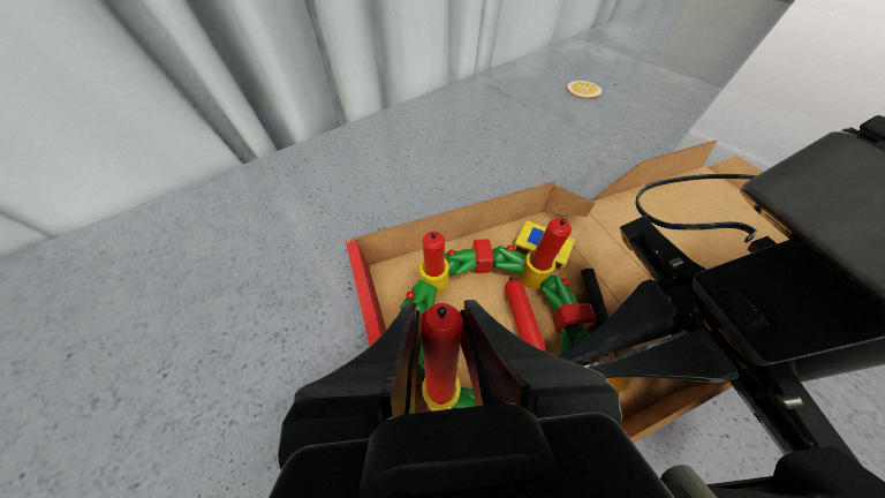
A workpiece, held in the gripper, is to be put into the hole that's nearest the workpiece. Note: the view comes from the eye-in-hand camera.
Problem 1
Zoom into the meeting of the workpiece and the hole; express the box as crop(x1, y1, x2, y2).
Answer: crop(370, 360, 490, 480)
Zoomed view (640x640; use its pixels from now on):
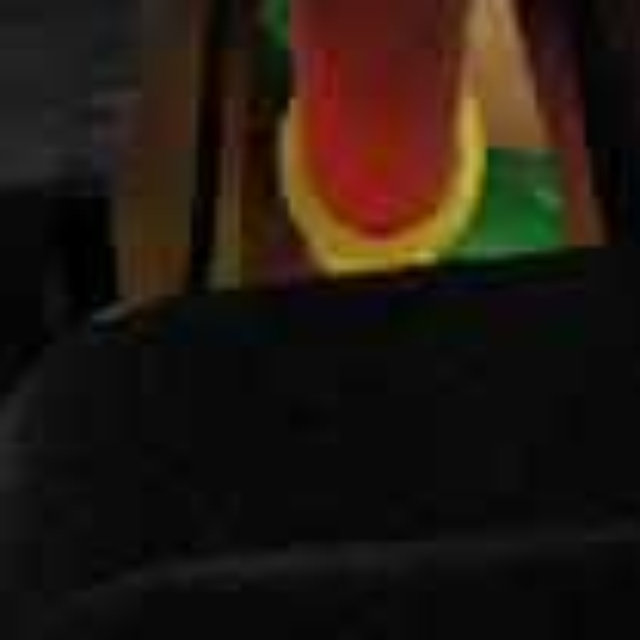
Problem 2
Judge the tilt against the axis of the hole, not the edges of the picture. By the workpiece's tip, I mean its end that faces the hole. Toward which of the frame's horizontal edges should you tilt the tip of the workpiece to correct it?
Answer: Toward the top edge
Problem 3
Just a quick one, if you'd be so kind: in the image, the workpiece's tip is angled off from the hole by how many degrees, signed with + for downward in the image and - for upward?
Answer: +11.9°
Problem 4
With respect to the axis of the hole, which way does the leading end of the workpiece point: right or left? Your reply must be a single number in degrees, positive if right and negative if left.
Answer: -0.1
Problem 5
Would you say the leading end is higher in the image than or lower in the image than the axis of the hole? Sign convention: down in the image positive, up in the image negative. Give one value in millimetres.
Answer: +4.9
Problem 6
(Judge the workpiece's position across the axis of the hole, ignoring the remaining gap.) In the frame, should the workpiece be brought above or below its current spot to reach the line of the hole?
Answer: Above
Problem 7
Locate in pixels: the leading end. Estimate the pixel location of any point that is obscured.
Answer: (377, 181)
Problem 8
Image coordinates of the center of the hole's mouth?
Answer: (381, 148)
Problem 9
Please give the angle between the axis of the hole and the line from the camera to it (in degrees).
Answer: 8.3
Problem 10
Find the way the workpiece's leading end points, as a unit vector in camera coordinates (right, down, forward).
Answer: [-0.01, 0.73, 0.68]
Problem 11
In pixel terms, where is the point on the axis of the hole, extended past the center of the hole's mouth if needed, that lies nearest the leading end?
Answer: (381, 131)
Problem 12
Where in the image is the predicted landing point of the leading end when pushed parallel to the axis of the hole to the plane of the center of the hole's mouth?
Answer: (377, 196)
